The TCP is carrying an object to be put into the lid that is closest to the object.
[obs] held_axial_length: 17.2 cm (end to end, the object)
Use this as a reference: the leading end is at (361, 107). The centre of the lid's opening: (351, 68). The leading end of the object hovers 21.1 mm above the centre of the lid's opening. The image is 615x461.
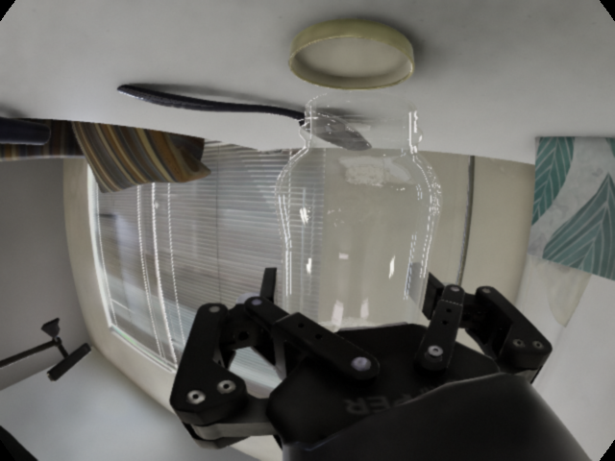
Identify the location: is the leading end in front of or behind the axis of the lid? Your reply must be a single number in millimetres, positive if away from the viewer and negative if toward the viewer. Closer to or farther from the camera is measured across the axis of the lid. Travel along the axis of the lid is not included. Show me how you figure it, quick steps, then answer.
Leading end at (361, 107), lid at (351, 68)
Gap along the axis ≈ 21.1 mm
Pushed straight in, it lands at (360, 72)
Its miss has a component of 3.9 px away from the viewer
Scale that way ≈ 0.77 px/mm
Offset = 3.9 / 0.77 = 5.1 mm
Answer: +5.1
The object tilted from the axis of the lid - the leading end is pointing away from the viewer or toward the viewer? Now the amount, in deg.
Toward, 1°
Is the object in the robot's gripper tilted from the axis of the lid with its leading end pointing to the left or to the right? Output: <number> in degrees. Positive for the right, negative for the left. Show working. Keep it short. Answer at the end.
Leading end at (361, 107)
50 mm back along its center line: (359, 201)
If it were straight, that would be at (358, 201)
The difference has a component of 1.1 px to the right
At about 1.9 px/mm, that's 1.1 / 1.9 = 0.6 mm
Its rear end leans asin(0.6 / 50) = 1° that way, so its leading end points to the left
Answer: -1
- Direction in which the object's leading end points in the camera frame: [0.02, -0.98, -0.19]
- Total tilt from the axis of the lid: 1°
